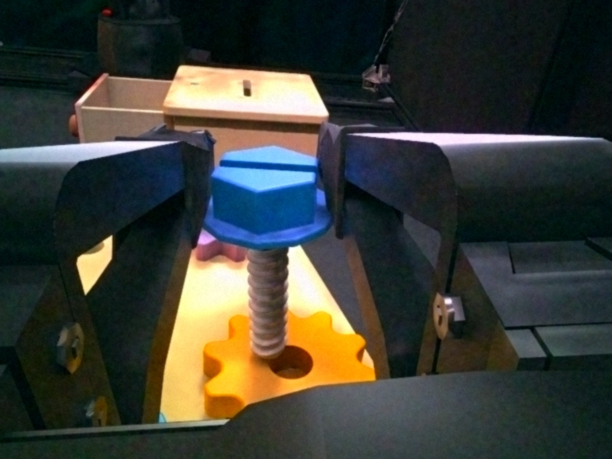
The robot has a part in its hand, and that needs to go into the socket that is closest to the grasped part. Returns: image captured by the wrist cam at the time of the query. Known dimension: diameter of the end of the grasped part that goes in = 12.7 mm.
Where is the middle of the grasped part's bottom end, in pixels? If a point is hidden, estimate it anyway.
(268, 346)
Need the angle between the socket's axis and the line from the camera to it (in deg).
44
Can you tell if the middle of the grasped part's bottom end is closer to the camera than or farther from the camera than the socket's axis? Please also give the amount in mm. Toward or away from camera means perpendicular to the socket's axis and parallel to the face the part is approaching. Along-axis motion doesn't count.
2.3 mm farther
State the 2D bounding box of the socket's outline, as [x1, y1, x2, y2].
[268, 345, 312, 378]
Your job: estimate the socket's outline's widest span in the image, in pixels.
44
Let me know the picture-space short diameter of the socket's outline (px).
33
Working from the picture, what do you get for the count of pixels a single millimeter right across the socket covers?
3.3
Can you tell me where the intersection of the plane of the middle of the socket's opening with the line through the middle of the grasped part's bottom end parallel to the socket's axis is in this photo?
(268, 353)
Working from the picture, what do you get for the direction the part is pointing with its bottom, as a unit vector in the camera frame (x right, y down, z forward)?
[-0.03, 0.86, 0.51]
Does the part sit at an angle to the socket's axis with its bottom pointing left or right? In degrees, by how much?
4° right
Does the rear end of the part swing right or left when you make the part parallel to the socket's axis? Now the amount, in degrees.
4° right
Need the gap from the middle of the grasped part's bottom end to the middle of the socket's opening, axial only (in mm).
3.2
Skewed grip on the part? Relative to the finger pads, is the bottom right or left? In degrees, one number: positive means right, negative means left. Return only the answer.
0
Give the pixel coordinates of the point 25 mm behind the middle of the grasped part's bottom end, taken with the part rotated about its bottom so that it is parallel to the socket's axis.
(274, 279)
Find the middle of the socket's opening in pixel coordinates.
(290, 361)
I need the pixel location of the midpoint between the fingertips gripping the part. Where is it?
(268, 142)
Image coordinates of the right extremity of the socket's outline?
(313, 363)
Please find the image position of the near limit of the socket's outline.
(289, 378)
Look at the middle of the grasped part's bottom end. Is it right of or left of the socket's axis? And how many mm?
7.1 mm left
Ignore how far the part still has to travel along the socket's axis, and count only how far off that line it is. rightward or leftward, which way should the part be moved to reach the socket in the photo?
rightward
